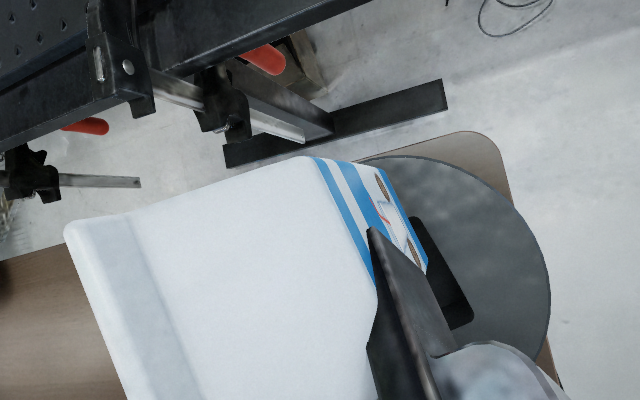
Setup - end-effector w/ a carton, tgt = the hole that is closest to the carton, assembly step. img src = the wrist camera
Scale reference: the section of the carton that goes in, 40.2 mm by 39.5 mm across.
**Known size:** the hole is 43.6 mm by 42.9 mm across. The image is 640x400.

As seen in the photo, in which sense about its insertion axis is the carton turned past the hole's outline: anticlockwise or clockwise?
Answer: clockwise
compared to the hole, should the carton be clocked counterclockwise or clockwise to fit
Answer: counterclockwise
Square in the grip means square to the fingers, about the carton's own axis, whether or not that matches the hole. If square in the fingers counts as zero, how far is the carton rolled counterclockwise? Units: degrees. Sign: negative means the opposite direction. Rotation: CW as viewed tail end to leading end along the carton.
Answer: -8
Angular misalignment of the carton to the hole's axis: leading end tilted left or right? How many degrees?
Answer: Left, 1°
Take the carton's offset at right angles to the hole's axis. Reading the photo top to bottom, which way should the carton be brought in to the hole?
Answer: Toward the bottom
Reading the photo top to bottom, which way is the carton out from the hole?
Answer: Toward the top
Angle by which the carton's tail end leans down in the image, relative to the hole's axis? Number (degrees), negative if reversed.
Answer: 1
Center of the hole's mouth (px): (395, 288)
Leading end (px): (361, 234)
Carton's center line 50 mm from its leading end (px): (315, 264)
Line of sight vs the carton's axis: 16°
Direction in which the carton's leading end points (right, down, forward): [0.34, -0.06, 0.94]
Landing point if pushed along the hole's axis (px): (362, 233)
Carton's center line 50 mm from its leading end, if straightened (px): (312, 260)
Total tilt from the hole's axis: 1°
